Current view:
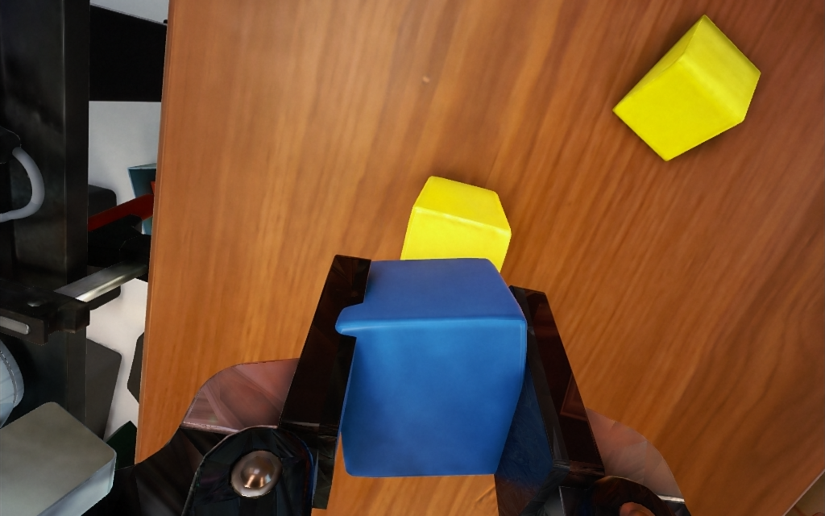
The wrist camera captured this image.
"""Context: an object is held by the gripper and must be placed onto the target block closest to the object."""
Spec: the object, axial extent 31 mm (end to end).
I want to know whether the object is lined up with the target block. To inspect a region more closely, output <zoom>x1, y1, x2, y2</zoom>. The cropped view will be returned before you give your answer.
<zoom>270, 130, 630, 490</zoom>
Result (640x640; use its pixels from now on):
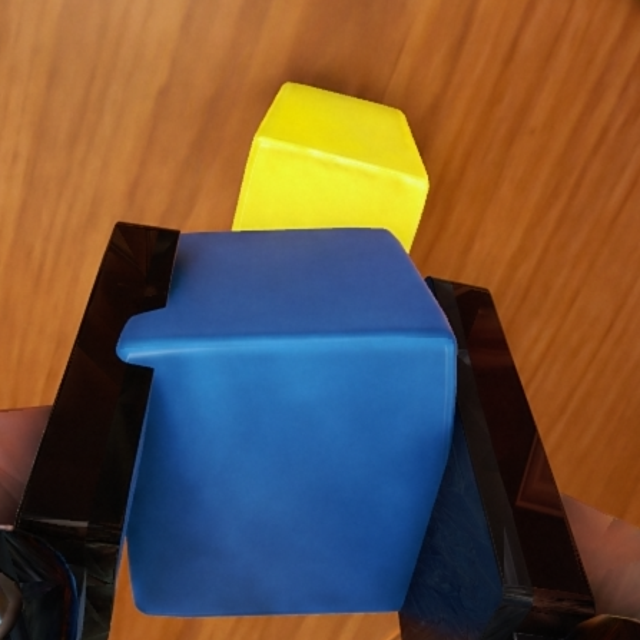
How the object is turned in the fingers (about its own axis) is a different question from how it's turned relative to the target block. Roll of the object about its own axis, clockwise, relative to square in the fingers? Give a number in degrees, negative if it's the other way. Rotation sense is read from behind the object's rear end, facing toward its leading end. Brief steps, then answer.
Across its leading end, its midline runs from [157, 339] to [389, 334]
Square in the fingers, that would run from [159, 315] to [385, 357]
So it's rolled about 13° counterclockwise
Final answer: -13
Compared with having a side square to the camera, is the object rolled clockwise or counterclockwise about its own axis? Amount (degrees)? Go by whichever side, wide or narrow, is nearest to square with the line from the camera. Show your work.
Across its leading end, its midline runs from [157, 339] to [389, 334]
Square to the camera, that would run from [158, 345] to [389, 327]
So it's rolled about 4° clockwise
Final answer: 4 degrees clockwise
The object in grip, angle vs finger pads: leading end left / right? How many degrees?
0 degrees
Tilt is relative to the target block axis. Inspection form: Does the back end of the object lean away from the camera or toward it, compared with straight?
The back end leans 2° toward the camera.
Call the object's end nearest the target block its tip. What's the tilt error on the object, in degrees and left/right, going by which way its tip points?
7° left
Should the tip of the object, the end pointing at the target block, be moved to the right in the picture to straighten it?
Yes
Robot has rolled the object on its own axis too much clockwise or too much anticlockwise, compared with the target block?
anticlockwise
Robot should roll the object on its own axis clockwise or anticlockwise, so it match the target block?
clockwise
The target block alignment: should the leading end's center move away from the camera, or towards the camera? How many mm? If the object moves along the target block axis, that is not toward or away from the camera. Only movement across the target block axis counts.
3.6 mm towards
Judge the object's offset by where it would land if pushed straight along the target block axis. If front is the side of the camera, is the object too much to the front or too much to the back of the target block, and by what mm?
Too much to the back, 3.6 mm.
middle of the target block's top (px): [319, 242]
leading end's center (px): [273, 336]
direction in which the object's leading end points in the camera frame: [-0.01, -0.31, 0.95]
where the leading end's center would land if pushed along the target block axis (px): [289, 258]
